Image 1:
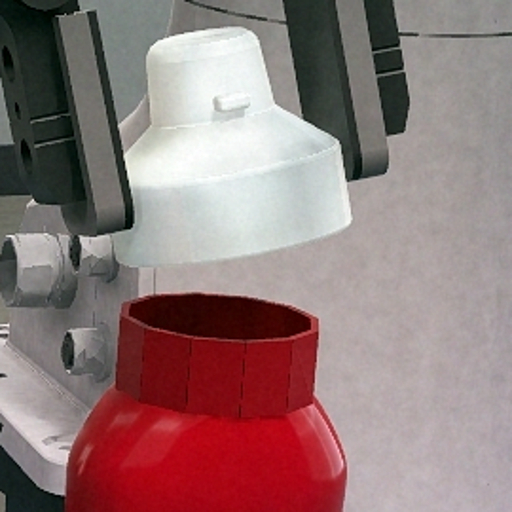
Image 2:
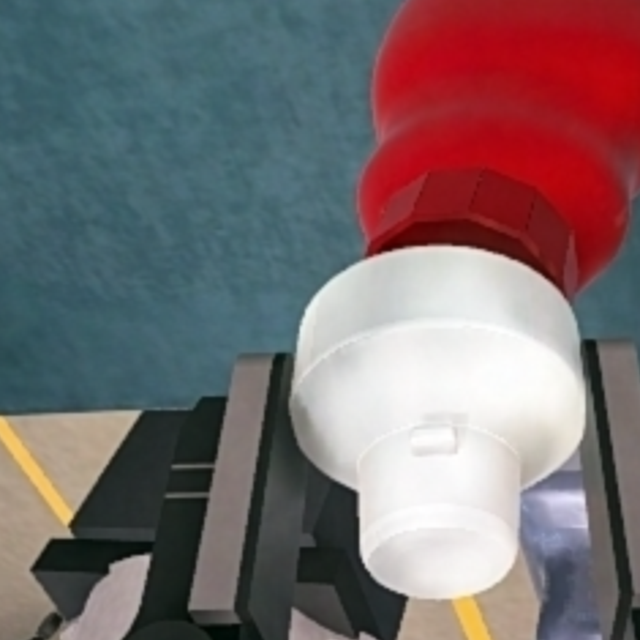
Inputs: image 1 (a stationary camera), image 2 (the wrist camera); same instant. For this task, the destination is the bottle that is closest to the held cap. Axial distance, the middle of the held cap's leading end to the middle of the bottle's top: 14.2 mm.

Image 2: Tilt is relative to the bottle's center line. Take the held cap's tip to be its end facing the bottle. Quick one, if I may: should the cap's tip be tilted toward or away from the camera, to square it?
Away
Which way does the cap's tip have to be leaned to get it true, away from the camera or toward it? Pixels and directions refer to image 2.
Away
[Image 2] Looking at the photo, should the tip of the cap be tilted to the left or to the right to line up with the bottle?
To the right.
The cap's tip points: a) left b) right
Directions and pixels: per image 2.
a
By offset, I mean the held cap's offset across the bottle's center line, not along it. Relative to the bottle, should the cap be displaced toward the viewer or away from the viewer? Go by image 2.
Away from the viewer
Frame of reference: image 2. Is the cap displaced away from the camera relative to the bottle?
No
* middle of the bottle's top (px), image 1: [219, 316]
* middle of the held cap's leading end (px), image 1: [234, 241]
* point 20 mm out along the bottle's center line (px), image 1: [228, 204]
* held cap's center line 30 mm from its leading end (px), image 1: [205, 71]
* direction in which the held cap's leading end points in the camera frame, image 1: [0.16, 0.97, 0.17]
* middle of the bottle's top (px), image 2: [461, 302]
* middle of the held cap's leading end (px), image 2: [439, 345]
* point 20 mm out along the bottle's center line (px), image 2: [435, 387]
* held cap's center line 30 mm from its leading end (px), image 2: [439, 524]
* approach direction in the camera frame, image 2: [0.19, -0.59, 0.78]
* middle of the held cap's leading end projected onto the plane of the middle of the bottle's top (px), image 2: [458, 287]
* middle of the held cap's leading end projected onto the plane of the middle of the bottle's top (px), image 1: [227, 320]
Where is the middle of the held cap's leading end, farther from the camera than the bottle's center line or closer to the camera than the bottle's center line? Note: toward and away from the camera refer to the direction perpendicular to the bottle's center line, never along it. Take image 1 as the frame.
closer
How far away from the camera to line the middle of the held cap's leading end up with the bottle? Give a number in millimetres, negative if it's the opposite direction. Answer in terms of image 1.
3
